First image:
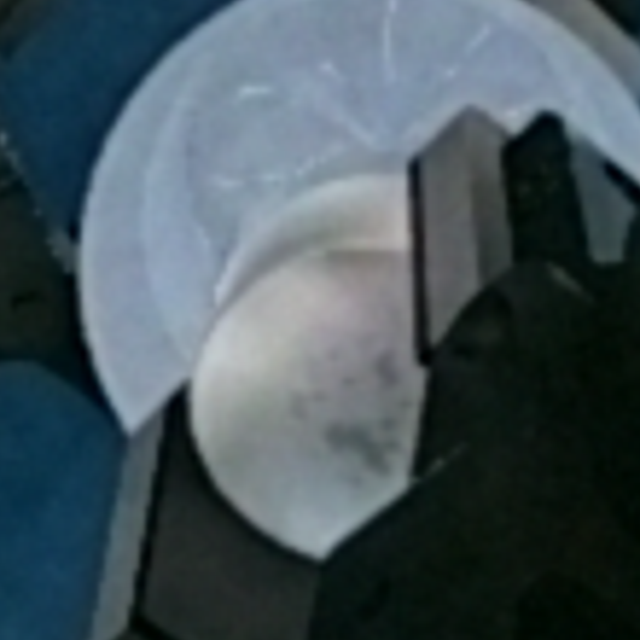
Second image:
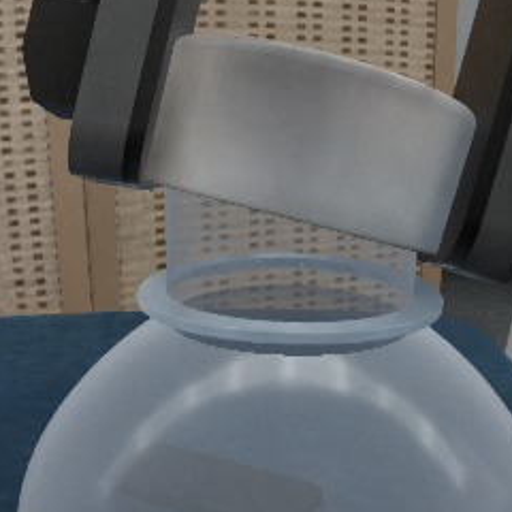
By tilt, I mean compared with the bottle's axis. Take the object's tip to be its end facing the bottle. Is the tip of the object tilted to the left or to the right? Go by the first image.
The tip is tilted to the right.

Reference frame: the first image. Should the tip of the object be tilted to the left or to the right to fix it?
The tip should be tilted to the left.

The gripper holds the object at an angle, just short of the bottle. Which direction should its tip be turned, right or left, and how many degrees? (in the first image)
Left, 4.0 degrees

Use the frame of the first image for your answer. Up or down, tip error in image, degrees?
Up 15.3°
